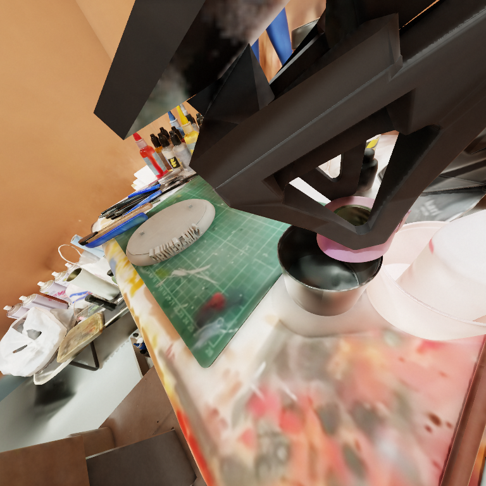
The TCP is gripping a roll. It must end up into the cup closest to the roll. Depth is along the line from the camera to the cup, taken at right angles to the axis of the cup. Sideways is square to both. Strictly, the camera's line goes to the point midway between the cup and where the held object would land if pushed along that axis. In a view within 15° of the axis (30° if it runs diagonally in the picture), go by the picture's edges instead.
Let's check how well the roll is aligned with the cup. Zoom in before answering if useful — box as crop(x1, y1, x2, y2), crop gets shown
crop(186, 80, 486, 380)
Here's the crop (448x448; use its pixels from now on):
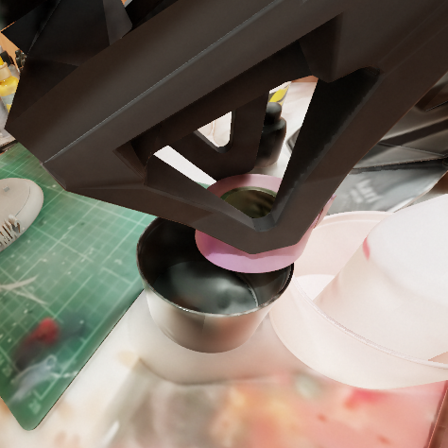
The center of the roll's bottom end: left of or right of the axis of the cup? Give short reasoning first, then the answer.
Lower end at (244, 235), cup at (206, 249)
Gap along the axis ≈ 1.4 mm
Pushed straight in, it lands at (244, 237)
Its miss has a component of 34.4 px right
Scale that way ≈ 2.47 px/mm
Offset = 34.4 / 2.47 = 13.9 mm
Answer: right
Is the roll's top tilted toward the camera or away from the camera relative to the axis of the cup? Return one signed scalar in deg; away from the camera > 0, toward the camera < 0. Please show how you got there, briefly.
If it were straight, the roll would be seen about 42° from end-on
It's seen about 42° from end-on
Its top leans 42 - 42 = 0°
Answer: 0
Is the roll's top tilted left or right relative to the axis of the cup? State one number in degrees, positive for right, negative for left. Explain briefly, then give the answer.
Lower end at (244, 235)
10 mm back along its center line: (248, 219)
If it were straight, that would be at (249, 220)
The difference has a component of 0.9 px left
At about 2.77 px/mm, that's 0.9 / 2.77 = 0.3 mm
Its top leans asin(0.3 / 10) = 2° that way, so its lower end points right
Answer: -2
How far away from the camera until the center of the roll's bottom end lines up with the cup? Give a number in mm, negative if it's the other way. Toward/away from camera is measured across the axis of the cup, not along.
-10.9
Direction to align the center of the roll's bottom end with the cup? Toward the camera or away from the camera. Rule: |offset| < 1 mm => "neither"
toward
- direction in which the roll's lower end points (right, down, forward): [0.30, 0.64, 0.71]
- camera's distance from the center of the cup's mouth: 12.9 cm
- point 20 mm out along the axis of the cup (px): (210, 219)
